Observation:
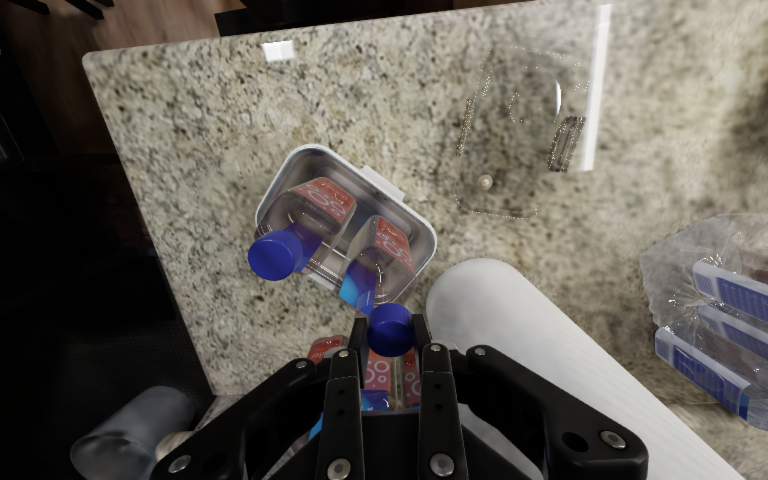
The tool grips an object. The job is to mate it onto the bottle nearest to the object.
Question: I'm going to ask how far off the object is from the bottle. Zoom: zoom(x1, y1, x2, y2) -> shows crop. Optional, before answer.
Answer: zoom(350, 230, 490, 370)
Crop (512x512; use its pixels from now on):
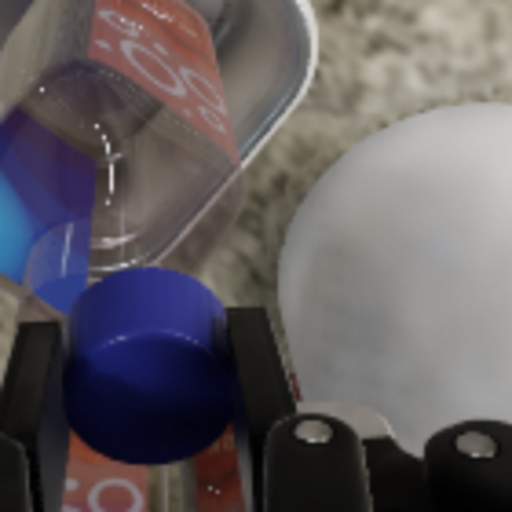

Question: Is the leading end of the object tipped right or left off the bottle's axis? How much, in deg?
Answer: Left, 1°

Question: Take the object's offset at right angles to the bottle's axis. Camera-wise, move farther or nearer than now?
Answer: Farther

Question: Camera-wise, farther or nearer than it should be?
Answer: Nearer
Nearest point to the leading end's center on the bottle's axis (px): (79, 352)
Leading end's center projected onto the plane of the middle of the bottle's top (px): (146, 317)

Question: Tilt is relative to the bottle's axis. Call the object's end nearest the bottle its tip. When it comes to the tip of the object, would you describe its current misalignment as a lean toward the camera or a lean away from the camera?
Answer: Toward
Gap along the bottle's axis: 5.9 mm
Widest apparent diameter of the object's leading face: 168 px
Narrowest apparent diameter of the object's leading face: 135 px
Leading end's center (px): (147, 336)

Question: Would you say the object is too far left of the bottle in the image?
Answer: No
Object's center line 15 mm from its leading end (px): (149, 396)
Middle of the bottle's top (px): (81, 333)
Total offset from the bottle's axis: 13.0 mm
